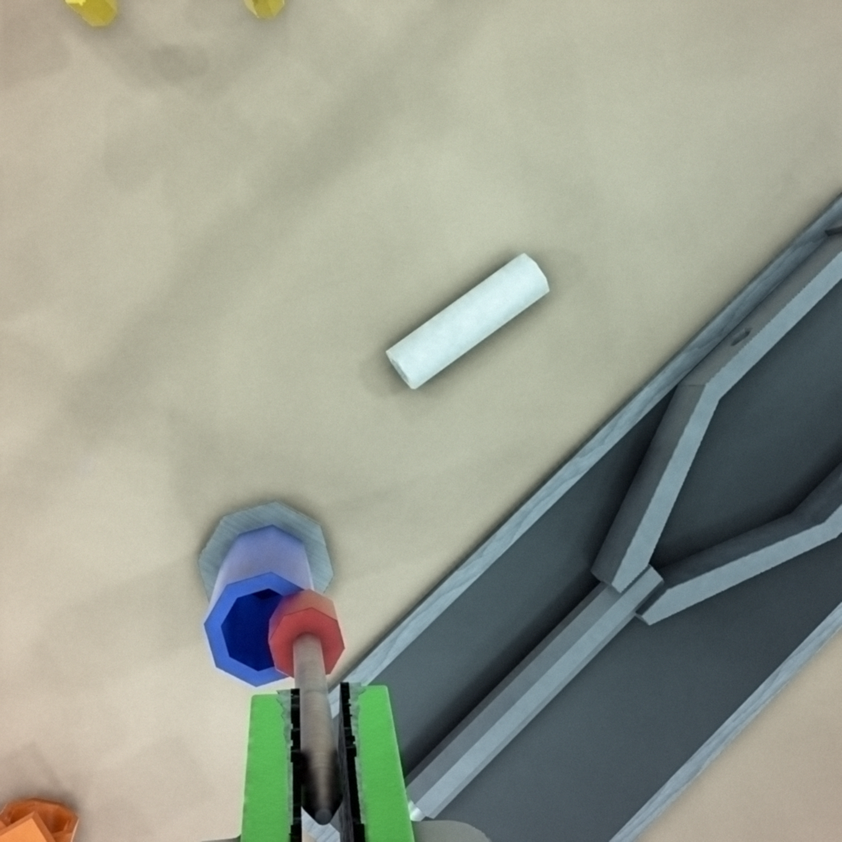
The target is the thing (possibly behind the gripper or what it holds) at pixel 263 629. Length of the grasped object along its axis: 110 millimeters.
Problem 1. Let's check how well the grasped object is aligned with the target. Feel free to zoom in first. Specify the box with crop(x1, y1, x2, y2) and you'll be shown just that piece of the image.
crop(170, 490, 450, 770)
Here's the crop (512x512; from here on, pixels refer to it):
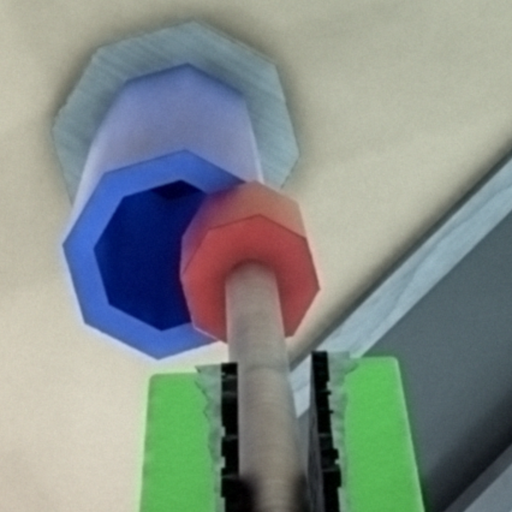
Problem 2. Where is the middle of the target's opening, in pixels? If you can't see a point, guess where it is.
(171, 255)
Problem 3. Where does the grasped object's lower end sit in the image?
(246, 243)
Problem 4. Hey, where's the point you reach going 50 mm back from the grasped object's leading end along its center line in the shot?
(257, 353)
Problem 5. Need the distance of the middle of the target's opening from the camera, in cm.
24.8 cm
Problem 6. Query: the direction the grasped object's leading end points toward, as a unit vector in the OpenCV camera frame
[-0.16, -0.04, 0.99]
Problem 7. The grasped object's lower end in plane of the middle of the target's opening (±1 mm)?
Yes
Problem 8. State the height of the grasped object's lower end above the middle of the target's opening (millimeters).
0.3 mm
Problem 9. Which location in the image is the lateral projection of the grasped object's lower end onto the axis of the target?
(171, 256)
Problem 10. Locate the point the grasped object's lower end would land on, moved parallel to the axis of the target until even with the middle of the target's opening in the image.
(246, 242)
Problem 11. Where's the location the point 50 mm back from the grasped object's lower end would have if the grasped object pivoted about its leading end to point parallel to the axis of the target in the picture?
(260, 359)
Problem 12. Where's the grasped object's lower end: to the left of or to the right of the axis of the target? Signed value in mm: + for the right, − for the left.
11.3
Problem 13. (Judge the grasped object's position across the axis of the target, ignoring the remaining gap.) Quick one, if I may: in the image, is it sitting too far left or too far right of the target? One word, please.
right
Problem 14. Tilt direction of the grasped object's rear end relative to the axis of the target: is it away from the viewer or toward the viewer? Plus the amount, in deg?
Toward, 1 deg
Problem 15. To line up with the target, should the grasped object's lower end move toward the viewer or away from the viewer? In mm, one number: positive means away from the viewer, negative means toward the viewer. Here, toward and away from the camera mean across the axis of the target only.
1.2
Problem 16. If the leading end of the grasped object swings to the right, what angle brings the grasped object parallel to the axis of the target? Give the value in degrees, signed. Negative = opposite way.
0
